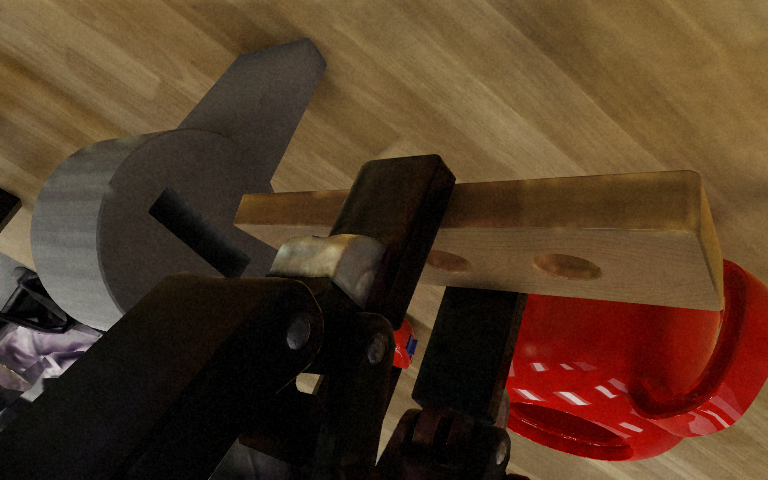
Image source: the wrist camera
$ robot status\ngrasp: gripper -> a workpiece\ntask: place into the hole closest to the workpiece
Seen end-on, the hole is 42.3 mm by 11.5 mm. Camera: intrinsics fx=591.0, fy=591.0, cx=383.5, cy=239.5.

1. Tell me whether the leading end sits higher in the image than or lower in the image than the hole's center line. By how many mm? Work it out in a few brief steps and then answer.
Leading end at [282, 237], hole at [203, 237]
Gap along the axis ≈ 33.0 mm
Pushed straight in, it lands at [214, 236]
Its miss has a component of 2.0 px up in the image
Scale that way ≈ 2.99 px/mm
Offset = 2.0 / 2.99 = 0.7 mm
=> 0.7 mm higher

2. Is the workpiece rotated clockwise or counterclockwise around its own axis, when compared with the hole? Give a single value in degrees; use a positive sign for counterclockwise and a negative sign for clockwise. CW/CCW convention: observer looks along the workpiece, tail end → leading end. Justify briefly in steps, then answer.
Across its leading end, its midline runs from [278, 252] to [287, 223]
Matched to the hole, that would run from [275, 251] to [290, 224]
So it's rolled about 13° counterclockwise
=> 13

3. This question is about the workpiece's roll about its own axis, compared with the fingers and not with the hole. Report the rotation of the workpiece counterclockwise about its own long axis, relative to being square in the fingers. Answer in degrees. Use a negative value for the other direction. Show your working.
Across its leading end, its midline runs from [278, 252] to [287, 223]
Square in the fingers, that would run from [276, 251] to [289, 224]
So it's rolled about 10° counterclockwise
=> 10

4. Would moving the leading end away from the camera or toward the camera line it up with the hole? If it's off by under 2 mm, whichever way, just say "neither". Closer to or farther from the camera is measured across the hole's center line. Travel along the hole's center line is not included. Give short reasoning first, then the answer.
Leading end at [282, 237], hole at [203, 237]
Gap along the axis ≈ 33.0 mm
Pushed straight in, it lands at [214, 236]
Its miss has a component of 10.3 px away from the camera
Scale that way ≈ 2.49 px/mm
Offset = 10.3 / 2.49 = 4.1 mm
=> Toward

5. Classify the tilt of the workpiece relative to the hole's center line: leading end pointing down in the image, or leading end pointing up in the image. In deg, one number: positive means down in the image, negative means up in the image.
0

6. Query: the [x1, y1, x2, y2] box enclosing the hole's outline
[147, 183, 251, 286]

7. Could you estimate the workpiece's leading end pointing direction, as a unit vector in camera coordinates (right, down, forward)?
[-0.80, -0.02, 0.60]

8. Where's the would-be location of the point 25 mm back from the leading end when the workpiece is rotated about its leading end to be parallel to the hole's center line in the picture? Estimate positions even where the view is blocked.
[346, 239]

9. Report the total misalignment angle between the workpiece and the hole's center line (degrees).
1
